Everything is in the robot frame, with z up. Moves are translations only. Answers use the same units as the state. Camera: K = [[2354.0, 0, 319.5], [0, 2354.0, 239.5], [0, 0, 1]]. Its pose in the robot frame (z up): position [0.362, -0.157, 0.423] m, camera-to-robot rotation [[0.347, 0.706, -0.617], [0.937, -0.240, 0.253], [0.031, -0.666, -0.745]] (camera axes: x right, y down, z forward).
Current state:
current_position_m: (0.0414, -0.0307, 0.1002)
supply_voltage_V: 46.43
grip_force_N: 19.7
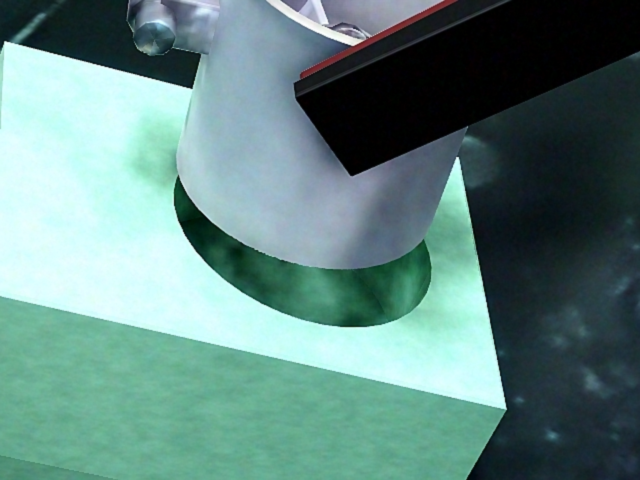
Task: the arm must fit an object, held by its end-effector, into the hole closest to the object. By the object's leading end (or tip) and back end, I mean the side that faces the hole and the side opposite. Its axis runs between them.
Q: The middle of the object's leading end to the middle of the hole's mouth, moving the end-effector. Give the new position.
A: (0.0512, -0.0345, 0.0967)
